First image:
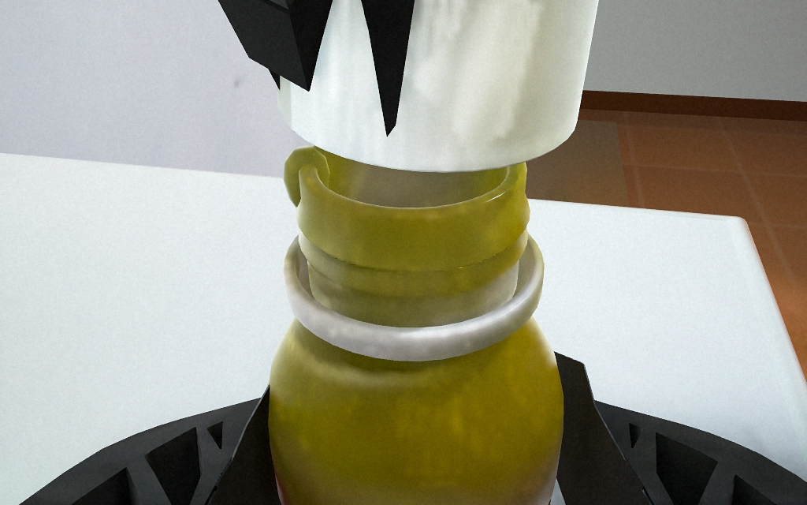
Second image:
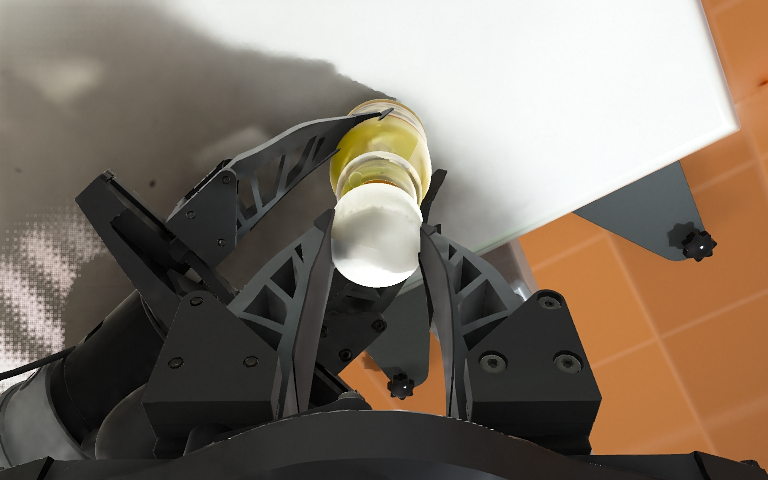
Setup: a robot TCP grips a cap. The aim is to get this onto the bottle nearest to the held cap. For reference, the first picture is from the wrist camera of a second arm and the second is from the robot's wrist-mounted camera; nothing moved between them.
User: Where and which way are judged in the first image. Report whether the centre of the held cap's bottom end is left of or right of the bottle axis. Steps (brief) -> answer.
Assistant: Leading end at [427, 104], bottle at [404, 156]
Gap along the axis ≈ 6.9 mm
Pushed straight on, it lands at [426, 163]
Its miss has a component of 22.4 px right
Scale that way ≈ 8.89 px/mm
Offset = 22.4 / 8.89 = 2.5 mm
Final answer: Right
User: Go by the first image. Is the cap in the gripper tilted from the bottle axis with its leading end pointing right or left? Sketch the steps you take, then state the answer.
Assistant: Leading end at [427, 104]
10 mm back along its center line: [433, 8]
If it were straight, that would be at [427, 7]
The difference has a component of 5.8 px right
At about 10.14 px/mm, that's 5.8 / 10.14 = 0.6 mm
Its back end leans asin(0.6 / 10) = 3° that way, so its leading end points left
Final answer: Left
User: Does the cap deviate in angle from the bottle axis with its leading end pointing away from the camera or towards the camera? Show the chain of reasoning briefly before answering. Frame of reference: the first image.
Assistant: If it were straight, the cap would be seen about 69° from end-on
It's seen about 68° from end-on
Its back end leans 69 - 68 = 1° towards the camera, so its leading end points away from the camera
Final answer: Away
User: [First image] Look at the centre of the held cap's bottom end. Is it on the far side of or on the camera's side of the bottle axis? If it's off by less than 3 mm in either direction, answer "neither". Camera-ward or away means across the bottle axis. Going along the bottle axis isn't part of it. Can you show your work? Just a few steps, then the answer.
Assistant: The first image: leading end at [427, 104], bottle at [404, 156]
The second image: leading end at [377, 224], bottle at [376, 208]
Let g be the gap along the axis, d the offset away from the first image's camera, and s the offset to the right in the first image
s ≈ 2.5 mm
In the first image it looks 5.4 mm out along the axis: 0.91 g + 0.42 d - 0.01 s = 5.4
In the second image it looks 5.5 mm out along the axis: 0.4 g - 0.65 d + 0.65 s = 5.5
Solving: g = 6.8 mm, d = -1.8 mm
Final answer: neither
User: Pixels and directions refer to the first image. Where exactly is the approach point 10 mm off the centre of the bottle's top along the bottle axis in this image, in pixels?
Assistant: [403, 70]
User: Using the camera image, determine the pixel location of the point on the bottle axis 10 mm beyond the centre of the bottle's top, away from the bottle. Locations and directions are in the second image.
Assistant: [375, 219]
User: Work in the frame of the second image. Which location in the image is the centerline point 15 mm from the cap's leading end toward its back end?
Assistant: [376, 246]
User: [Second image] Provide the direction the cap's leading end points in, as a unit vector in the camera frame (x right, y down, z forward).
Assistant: [0.00, -0.50, 0.86]
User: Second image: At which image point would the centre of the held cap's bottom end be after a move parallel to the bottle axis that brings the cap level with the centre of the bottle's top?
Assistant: [377, 215]
